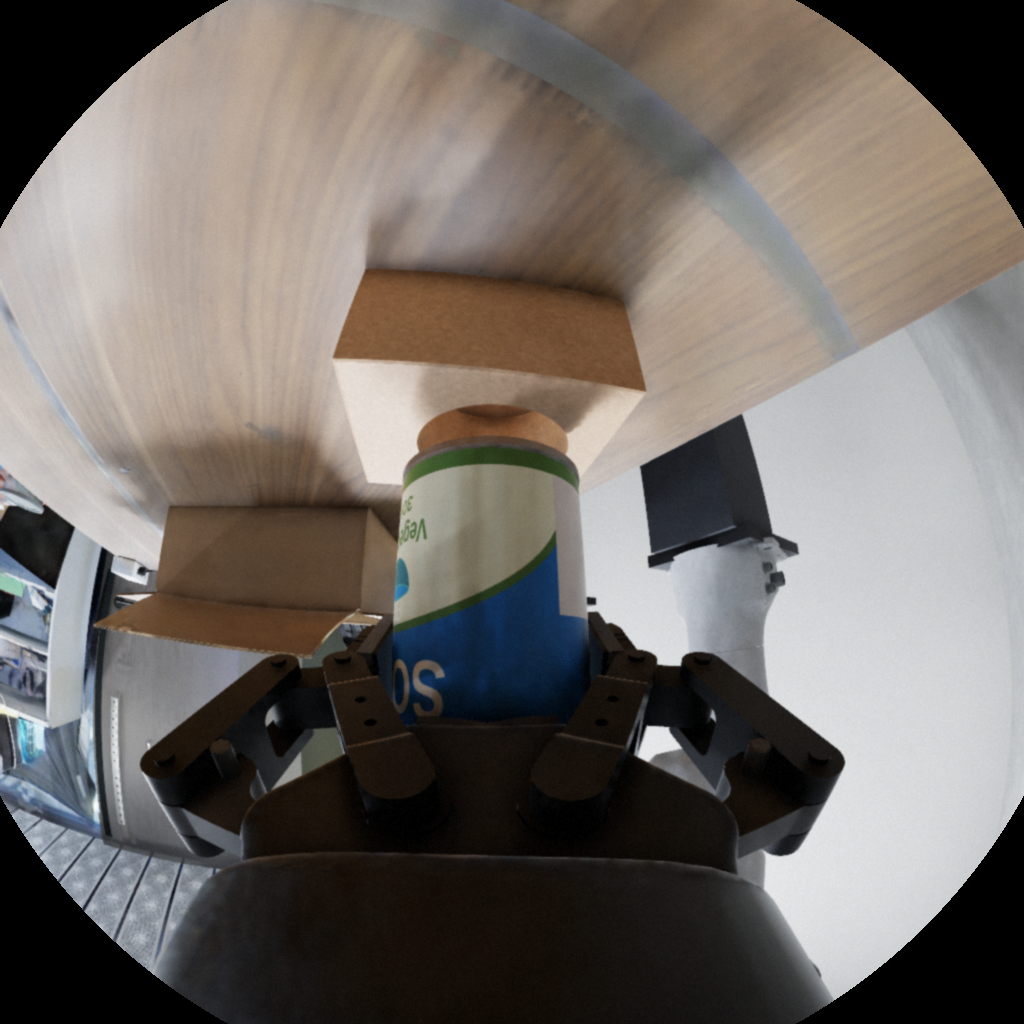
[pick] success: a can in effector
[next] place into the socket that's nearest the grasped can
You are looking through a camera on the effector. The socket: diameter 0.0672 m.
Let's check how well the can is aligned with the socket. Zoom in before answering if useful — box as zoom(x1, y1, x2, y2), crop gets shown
zoom(280, 250, 840, 810)
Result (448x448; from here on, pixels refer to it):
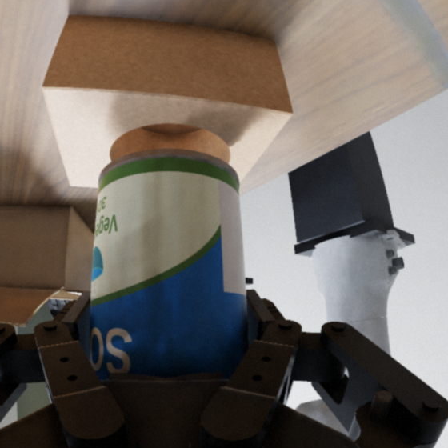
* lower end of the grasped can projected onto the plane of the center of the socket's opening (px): (169, 141)
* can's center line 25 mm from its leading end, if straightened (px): (167, 237)
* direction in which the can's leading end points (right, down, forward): [-0.01, -0.93, 0.37]
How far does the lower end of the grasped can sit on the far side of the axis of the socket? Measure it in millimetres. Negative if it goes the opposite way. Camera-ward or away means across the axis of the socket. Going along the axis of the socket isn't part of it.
-18
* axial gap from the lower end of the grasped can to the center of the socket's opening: 25 mm
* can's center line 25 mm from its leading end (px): (168, 236)
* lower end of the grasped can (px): (168, 185)
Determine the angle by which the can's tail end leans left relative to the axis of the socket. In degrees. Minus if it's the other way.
-1
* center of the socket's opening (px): (170, 159)
